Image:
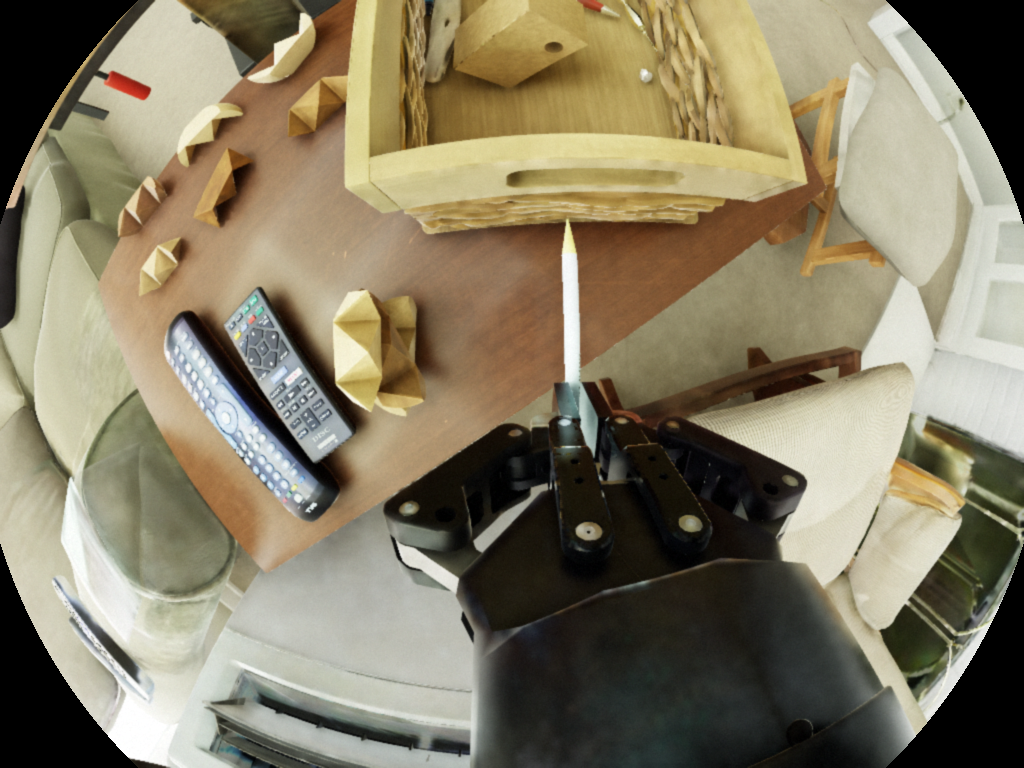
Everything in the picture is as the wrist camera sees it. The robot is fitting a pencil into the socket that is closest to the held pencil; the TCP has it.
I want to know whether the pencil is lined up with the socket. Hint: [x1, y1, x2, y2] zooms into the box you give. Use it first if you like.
[410, 30, 750, 370]
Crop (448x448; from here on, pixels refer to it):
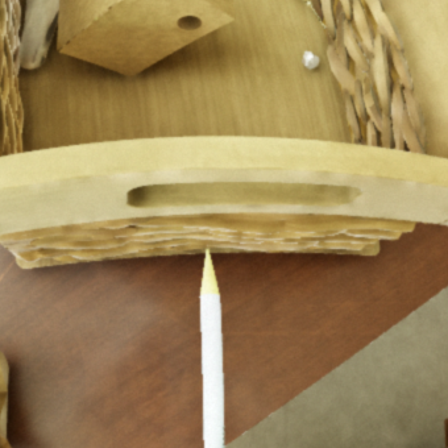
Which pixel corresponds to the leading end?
[207, 249]
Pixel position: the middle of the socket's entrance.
[189, 23]
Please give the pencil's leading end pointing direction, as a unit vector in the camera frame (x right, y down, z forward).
[-0.02, -1.00, -0.09]
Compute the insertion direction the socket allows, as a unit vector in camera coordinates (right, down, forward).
[-0.02, -0.98, -0.21]
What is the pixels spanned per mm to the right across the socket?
2.3
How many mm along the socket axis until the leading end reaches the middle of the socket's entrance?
110.7 mm
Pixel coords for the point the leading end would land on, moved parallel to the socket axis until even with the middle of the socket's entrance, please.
[193, 23]
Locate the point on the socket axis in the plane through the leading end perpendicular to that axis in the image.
[202, 249]
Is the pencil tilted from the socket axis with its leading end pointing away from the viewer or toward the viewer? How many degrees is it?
7 degrees away
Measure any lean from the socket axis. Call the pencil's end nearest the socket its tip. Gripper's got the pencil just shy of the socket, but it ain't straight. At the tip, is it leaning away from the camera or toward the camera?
Away
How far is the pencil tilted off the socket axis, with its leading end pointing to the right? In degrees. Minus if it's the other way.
-1
